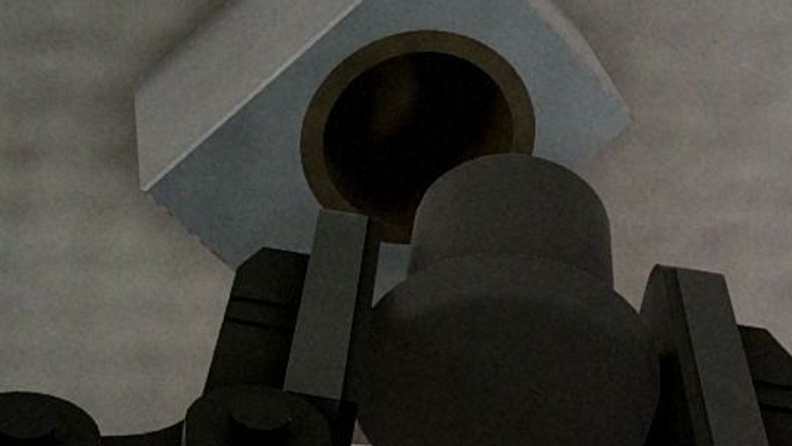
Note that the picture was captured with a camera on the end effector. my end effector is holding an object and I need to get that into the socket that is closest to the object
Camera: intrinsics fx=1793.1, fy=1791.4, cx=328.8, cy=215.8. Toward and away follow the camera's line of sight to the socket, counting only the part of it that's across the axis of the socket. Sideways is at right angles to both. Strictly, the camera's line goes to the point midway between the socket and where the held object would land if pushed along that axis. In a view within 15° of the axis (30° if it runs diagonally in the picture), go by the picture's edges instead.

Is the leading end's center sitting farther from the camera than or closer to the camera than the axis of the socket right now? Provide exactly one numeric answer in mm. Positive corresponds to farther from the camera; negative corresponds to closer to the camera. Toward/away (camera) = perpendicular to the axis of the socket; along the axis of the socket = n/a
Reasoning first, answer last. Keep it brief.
Leading end at (512, 224), socket at (418, 140)
Gap along the axis ≈ 20.8 mm
Pushed straight in, it lands at (475, 141)
Its miss has a component of 21.9 px farther from the camera
Scale that way ≈ 7.38 px/mm
Offset = 21.9 / 7.38 = 3.0 mm
Answer: +3.0
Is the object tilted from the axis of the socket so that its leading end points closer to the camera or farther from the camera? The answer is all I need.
Closer
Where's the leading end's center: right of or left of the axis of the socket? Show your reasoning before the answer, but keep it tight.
Leading end at (512, 224), socket at (418, 140)
Gap along the axis ≈ 20.8 mm
Pushed straight in, it lands at (475, 141)
Its miss has a component of 52.5 px right
Scale that way ≈ 8.41 px/mm
Offset = 52.5 / 8.41 = 6.2 mm
Answer: Right
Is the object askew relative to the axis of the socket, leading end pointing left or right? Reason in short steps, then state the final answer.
Leading end at (512, 224)
20 mm back along its center line: (506, 351)
If it were straight, that would be at (554, 320)
The difference has a component of 56.7 px left
At about 10.0 px/mm, that's 56.7 / 10.0 = 5.7 mm
Its back end leans asin(5.7 / 20) = 17° that way, so its leading end points right
Answer: Right
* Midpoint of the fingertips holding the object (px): (501, 348)
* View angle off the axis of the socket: 28°
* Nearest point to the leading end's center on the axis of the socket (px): (450, 224)
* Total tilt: 18°
